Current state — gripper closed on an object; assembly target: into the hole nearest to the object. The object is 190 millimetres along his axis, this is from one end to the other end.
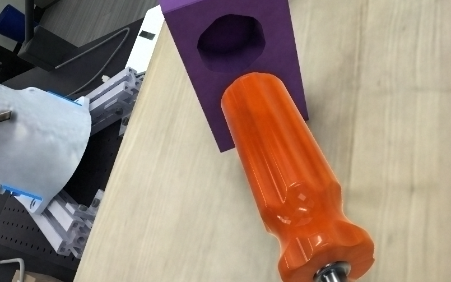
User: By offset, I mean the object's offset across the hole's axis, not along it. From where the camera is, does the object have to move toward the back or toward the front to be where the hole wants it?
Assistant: front

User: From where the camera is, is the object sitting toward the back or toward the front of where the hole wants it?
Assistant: back

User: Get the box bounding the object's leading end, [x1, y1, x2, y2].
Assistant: [222, 70, 279, 117]

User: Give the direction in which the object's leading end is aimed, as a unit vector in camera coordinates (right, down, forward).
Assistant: [-0.27, -0.62, 0.74]

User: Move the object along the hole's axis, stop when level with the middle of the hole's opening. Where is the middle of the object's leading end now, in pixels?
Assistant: (236, 63)

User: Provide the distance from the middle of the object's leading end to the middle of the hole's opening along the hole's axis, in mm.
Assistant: 24.4

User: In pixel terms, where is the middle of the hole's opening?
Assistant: (232, 45)

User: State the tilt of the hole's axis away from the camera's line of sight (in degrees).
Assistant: 36

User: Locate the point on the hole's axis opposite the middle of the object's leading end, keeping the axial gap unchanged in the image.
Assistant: (246, 76)

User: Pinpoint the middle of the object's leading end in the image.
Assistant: (251, 94)

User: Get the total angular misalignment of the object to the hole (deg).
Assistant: 1
